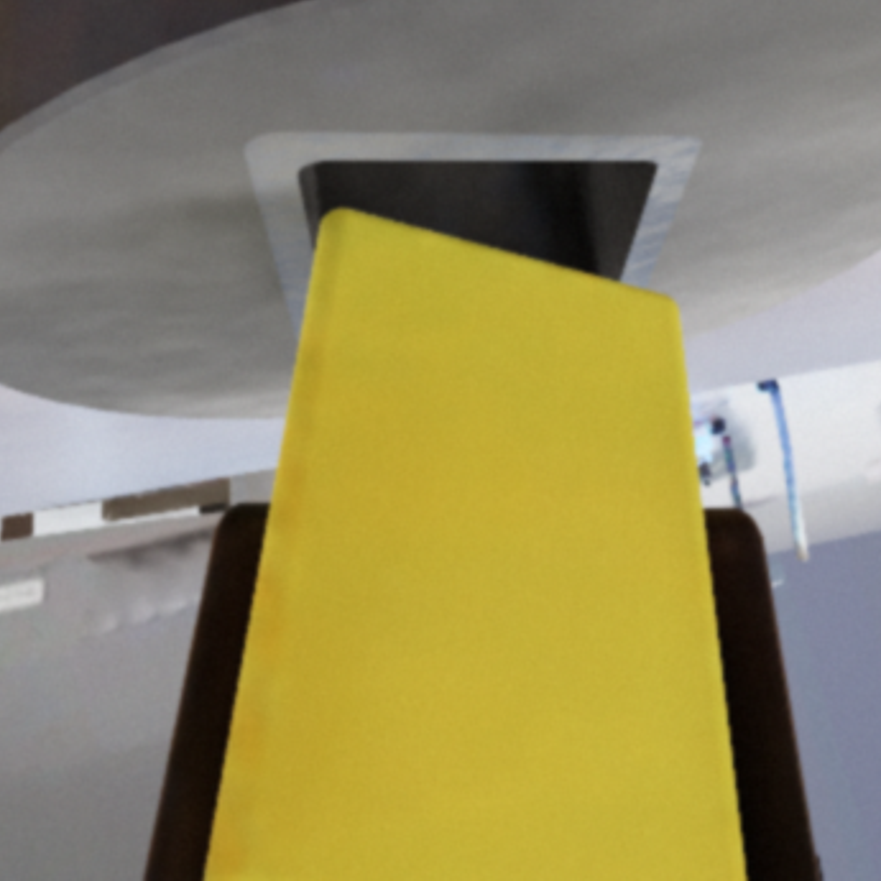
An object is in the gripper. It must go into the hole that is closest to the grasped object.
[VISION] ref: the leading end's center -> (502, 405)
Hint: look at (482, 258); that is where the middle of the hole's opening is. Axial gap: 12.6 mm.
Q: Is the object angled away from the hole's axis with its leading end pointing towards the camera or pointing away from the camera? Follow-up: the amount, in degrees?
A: away, 20.3°
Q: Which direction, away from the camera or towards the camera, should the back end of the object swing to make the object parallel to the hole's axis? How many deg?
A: away, 20.3°
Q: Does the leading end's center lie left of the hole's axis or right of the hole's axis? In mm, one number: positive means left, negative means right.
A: 0.5
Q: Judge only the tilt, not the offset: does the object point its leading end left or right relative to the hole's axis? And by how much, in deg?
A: right, 9.9°
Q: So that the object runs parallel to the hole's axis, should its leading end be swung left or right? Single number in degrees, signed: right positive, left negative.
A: -9.9
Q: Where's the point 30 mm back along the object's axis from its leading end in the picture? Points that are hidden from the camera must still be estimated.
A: (493, 840)
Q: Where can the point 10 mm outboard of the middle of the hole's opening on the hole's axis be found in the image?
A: (503, 373)
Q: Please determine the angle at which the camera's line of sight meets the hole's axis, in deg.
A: 70.6°
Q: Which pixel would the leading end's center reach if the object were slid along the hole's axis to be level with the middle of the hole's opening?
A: (476, 258)
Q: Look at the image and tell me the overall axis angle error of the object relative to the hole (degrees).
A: 22.5°
